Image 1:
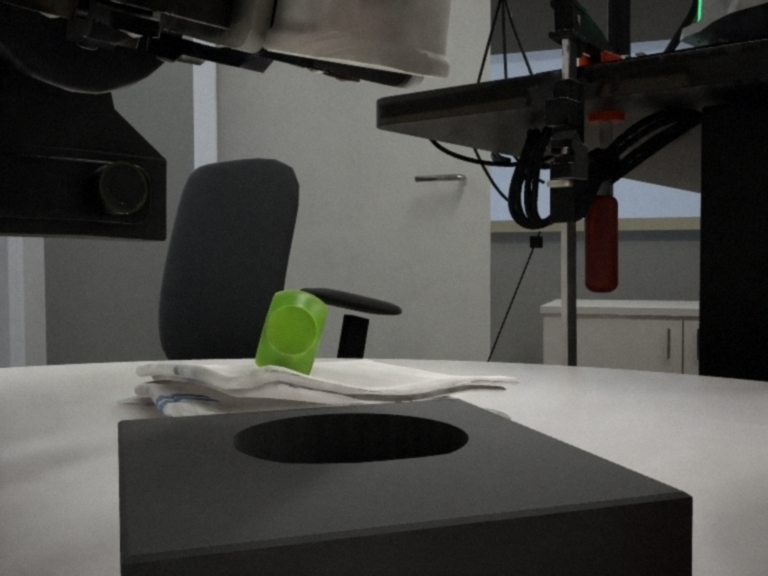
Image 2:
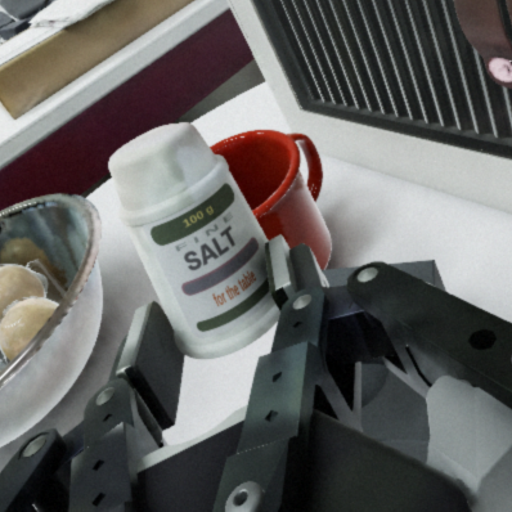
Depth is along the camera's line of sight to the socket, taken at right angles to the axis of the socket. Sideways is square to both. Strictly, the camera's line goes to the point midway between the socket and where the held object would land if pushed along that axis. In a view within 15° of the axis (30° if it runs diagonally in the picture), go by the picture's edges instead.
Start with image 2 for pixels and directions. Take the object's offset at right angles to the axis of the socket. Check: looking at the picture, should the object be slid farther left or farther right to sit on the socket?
Farther right
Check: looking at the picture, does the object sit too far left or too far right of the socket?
Too far left
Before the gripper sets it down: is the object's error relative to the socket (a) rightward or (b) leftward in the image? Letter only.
b
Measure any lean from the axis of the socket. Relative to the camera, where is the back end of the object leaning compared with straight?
Away from the camera
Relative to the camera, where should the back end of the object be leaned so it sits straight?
Toward the camera
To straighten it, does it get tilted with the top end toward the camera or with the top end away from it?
Top toward
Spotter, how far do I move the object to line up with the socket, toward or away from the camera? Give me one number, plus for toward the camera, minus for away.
-15.6 mm
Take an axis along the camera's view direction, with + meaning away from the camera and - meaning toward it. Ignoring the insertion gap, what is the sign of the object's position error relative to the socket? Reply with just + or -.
-
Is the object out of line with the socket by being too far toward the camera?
Yes
